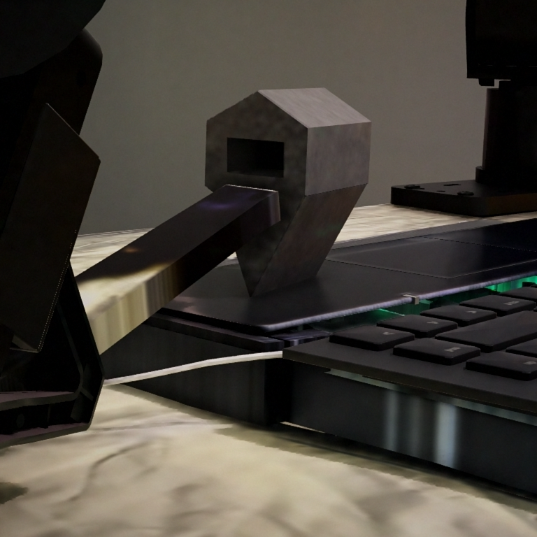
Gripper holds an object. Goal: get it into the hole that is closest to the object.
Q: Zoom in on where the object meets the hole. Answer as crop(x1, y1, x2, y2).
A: crop(120, 130, 360, 370)
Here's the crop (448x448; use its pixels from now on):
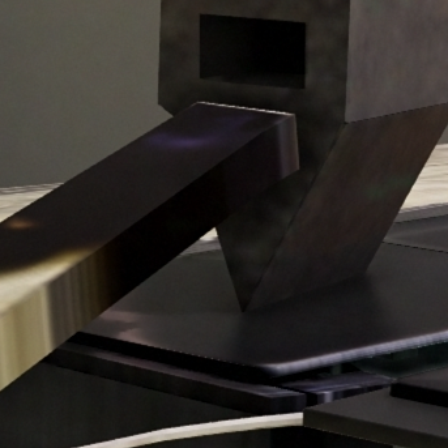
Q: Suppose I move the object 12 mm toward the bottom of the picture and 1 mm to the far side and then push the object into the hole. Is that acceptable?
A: No. That move goes the wrong way. Tilt the object's back end 11 deg toward the top of the picture, pivoting on its leading end. Shift the object 12 mm toward the top of the picture and 1 mm to the far side. Then slide it straight in.
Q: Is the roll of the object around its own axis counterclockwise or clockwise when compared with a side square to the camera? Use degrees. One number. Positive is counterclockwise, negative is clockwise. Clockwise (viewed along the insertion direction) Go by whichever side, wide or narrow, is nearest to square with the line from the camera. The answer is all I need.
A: -35
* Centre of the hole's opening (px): x=251, y=51
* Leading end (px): x=249, y=134
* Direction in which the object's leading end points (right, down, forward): [0.42, -0.33, 0.85]
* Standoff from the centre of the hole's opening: 7 mm
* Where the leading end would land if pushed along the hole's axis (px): x=272, y=129
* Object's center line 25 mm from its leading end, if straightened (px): x=166, y=150
